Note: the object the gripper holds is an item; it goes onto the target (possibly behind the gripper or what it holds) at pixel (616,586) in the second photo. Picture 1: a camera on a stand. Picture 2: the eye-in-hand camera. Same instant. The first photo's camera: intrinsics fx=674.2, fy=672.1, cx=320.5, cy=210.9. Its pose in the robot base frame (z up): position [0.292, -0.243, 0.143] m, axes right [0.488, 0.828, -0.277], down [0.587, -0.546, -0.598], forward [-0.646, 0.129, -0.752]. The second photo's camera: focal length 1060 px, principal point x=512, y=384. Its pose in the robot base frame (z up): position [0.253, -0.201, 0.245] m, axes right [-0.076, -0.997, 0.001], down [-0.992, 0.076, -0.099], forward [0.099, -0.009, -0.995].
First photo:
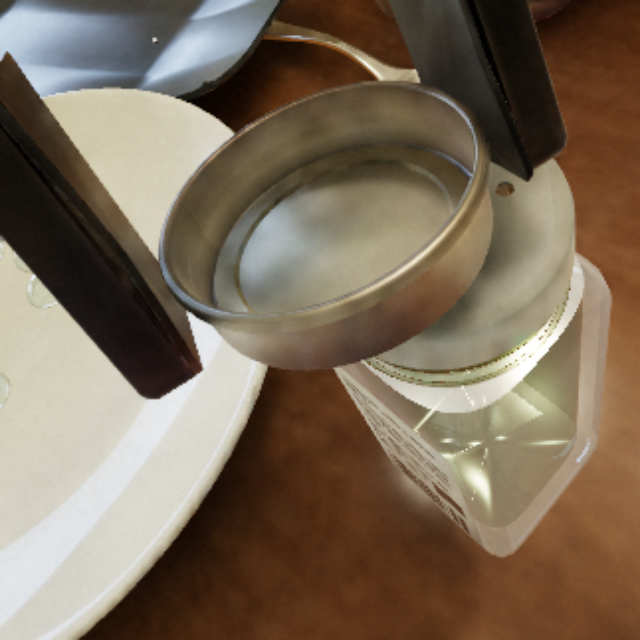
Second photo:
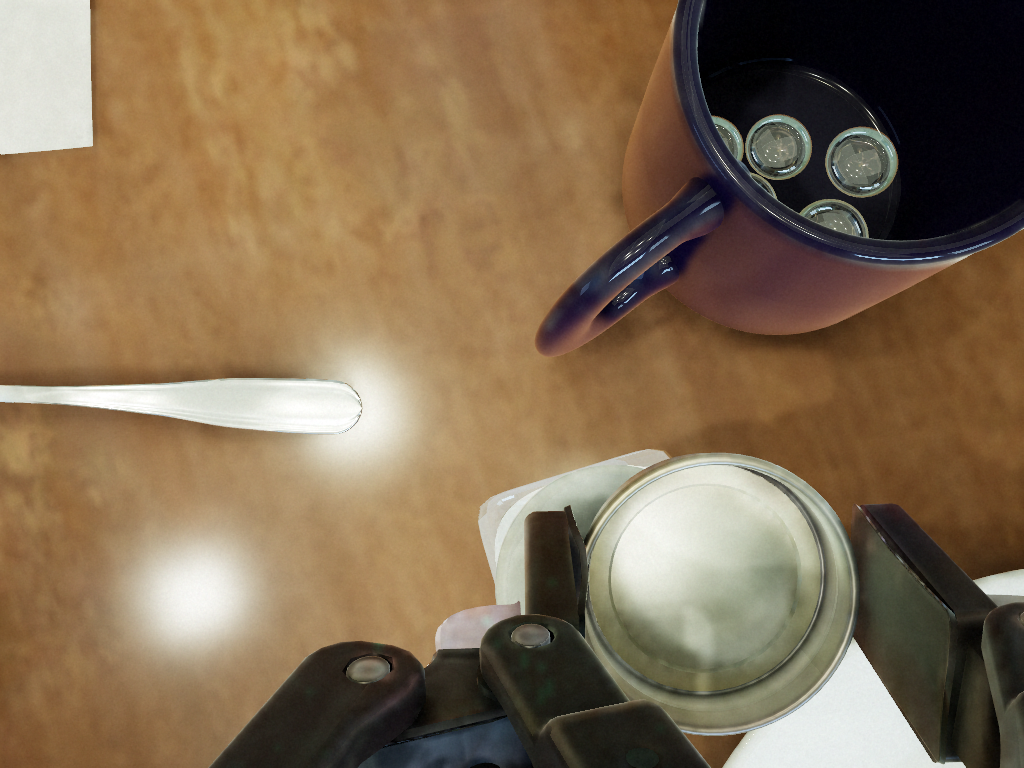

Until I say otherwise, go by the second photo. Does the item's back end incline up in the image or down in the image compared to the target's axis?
Down
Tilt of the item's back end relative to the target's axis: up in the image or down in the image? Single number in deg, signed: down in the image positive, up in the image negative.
11
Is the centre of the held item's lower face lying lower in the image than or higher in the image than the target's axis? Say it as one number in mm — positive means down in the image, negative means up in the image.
-2.1
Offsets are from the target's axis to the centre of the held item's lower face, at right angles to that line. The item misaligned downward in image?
No
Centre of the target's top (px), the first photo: x=426, y=210
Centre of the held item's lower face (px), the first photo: x=343, y=243
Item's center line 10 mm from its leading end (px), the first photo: x=316, y=190
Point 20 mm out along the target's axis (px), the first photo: x=401, y=113
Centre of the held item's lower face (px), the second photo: x=703, y=576
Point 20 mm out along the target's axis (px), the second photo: x=629, y=598
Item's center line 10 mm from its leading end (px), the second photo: x=715, y=594
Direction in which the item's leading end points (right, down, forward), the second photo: [-0.01, -0.10, 0.99]
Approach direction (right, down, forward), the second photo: [0.00, 0.10, 1.00]
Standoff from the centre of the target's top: 5.8 mm
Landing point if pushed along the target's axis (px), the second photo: x=696, y=573
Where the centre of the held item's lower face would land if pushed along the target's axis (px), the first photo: x=353, y=266
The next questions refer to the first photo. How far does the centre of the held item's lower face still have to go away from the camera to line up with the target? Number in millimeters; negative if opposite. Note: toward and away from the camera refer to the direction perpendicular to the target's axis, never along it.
5.3
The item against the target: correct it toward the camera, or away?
away
